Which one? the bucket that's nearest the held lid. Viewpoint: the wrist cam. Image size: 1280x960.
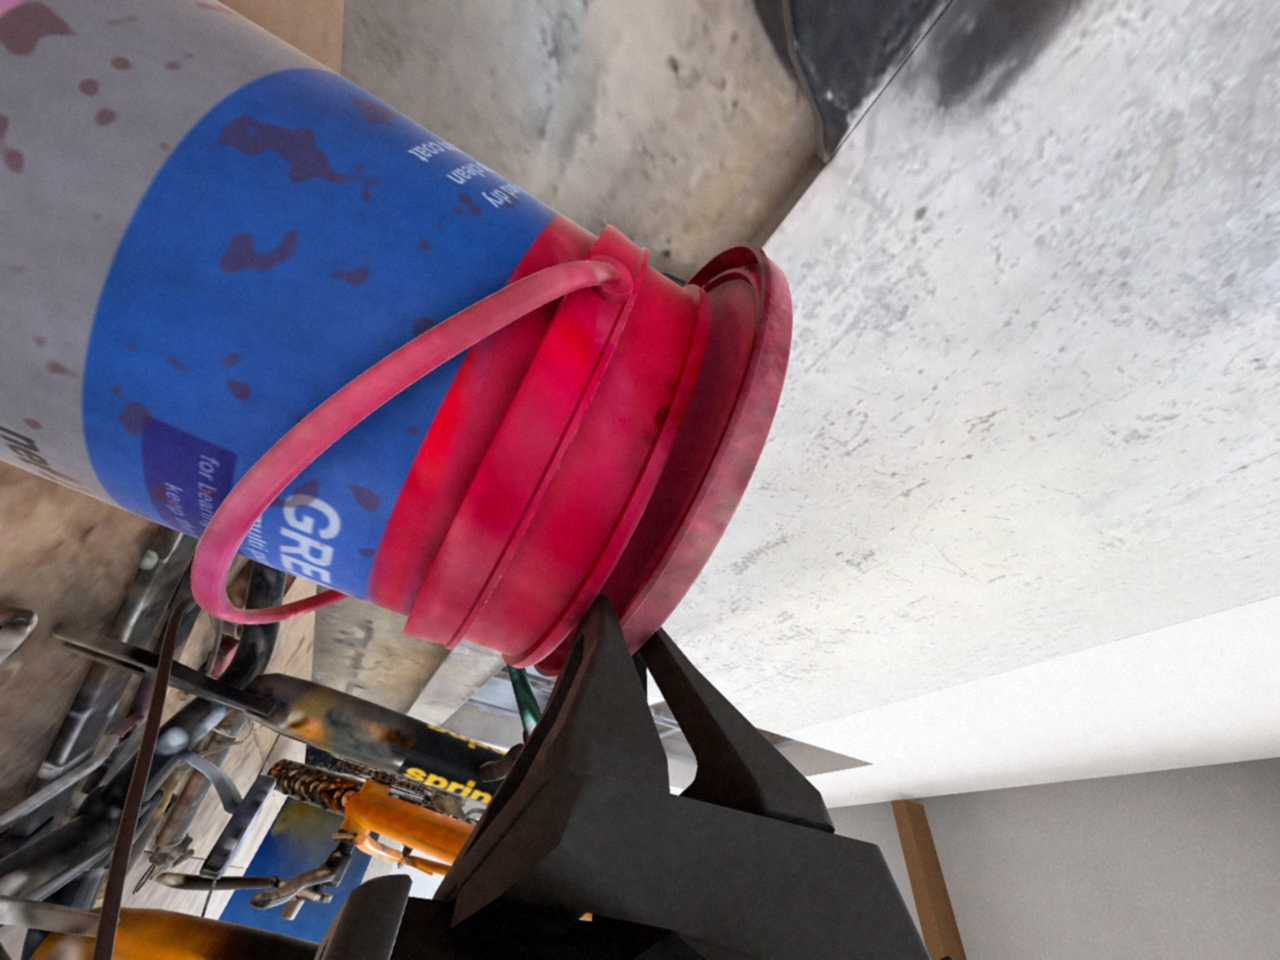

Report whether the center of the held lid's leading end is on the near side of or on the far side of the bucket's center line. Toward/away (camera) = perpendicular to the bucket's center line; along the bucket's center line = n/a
near side
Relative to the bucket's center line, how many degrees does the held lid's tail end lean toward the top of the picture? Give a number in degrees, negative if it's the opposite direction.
1
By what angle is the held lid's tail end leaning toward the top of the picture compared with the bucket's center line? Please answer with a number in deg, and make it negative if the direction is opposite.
1
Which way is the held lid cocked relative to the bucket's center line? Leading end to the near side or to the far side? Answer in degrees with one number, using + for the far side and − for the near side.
-1
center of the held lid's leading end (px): (620, 450)
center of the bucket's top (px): (596, 471)
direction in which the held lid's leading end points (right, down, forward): [-0.86, -0.41, -0.30]
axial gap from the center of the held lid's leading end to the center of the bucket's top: 3.5 mm
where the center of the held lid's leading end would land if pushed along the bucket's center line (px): (614, 447)
